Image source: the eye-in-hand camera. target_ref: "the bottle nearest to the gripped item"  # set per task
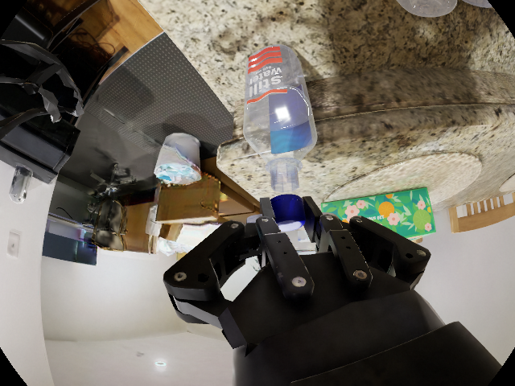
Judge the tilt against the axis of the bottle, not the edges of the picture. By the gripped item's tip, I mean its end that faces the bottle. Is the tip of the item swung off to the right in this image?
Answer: No.

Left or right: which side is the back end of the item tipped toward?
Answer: Right

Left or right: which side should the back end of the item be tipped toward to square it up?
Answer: Left

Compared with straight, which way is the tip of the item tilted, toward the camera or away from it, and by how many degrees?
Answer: Away from the camera, 10.6°

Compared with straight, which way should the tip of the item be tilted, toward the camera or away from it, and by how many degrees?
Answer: Toward the camera, 10.6°
